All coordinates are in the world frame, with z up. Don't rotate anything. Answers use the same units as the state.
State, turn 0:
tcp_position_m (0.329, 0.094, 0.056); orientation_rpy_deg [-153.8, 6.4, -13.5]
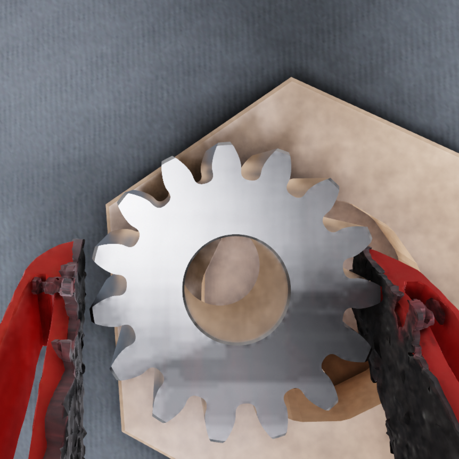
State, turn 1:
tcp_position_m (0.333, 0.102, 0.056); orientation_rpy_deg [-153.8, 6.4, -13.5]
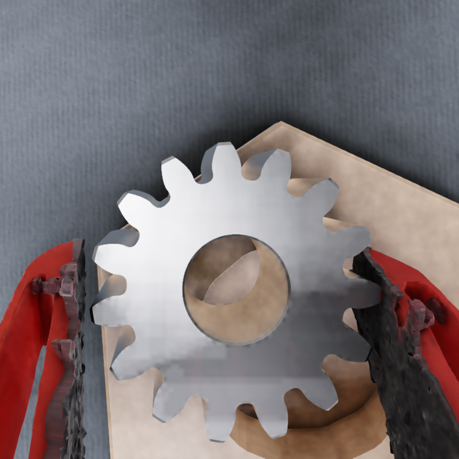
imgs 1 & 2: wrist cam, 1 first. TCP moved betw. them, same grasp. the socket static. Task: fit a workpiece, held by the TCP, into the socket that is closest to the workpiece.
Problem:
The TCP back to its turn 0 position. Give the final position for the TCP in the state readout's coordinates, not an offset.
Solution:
(0.329, 0.094, 0.056)
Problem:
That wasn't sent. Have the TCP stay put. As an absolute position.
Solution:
(0.333, 0.102, 0.056)
